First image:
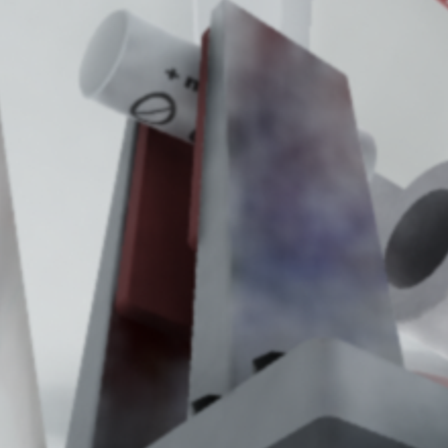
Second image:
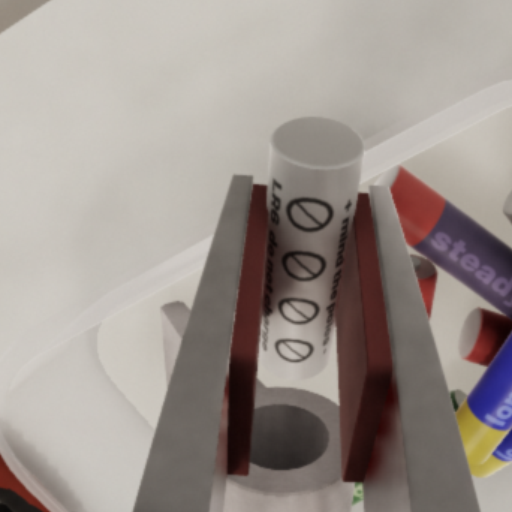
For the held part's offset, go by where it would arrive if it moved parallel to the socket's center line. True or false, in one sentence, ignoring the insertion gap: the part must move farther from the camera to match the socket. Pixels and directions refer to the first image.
False, it must not move farther from the camera.

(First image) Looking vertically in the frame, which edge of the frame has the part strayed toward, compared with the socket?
The top edge

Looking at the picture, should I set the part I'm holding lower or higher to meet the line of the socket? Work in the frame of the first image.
lower

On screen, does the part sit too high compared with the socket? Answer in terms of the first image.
Yes

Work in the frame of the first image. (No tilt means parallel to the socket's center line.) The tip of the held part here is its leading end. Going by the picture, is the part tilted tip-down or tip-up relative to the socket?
tip-up

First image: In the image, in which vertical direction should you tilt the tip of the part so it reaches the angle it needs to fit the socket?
Down

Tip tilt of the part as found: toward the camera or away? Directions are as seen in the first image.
As found, the tip is tilted 13° away from the camera.

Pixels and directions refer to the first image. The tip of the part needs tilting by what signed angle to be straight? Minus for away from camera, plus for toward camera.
+13°
